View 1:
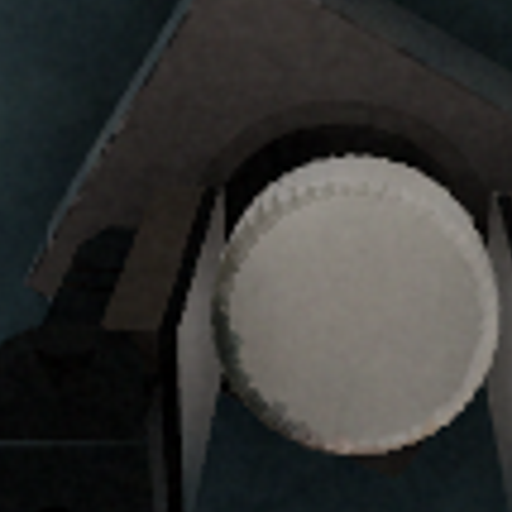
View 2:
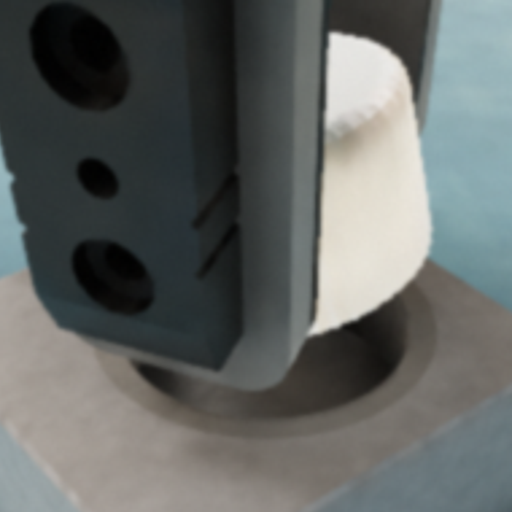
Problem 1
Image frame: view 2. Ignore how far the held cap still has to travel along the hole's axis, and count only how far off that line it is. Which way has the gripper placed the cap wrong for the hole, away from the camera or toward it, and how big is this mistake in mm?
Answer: Away from the camera, 0.9 mm.
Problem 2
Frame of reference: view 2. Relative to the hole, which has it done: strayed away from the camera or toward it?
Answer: away
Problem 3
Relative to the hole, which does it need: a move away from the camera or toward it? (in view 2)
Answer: toward
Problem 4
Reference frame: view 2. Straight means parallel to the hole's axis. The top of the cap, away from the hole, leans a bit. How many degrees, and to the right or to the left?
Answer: 13° to the left
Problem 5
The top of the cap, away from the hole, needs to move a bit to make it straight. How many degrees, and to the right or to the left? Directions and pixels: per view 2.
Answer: 13° to the right
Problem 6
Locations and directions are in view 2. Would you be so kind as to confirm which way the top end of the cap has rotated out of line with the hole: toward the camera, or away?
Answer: Away
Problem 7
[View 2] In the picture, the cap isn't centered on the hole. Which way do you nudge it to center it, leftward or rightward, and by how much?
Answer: Leftward, 2.0 mm
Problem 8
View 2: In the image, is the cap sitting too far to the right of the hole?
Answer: Yes
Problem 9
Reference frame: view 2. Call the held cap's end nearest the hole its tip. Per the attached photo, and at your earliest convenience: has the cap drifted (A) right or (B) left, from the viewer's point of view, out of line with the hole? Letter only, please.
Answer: A
